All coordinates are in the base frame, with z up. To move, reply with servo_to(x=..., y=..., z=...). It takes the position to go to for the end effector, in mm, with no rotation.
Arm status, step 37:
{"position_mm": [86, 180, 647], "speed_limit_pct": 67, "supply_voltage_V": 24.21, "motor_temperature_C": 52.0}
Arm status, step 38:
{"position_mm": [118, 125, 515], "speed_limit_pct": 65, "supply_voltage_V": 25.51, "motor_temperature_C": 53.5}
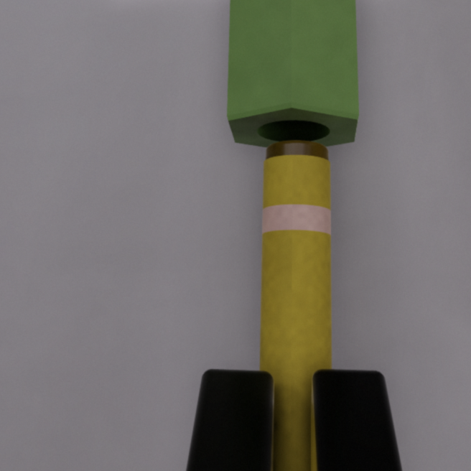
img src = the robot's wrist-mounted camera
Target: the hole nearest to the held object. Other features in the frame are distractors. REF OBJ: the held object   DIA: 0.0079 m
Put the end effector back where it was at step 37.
servo_to(x=86, y=180, z=647)
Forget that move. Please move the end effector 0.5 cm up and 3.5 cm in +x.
servo_to(x=153, y=125, z=520)
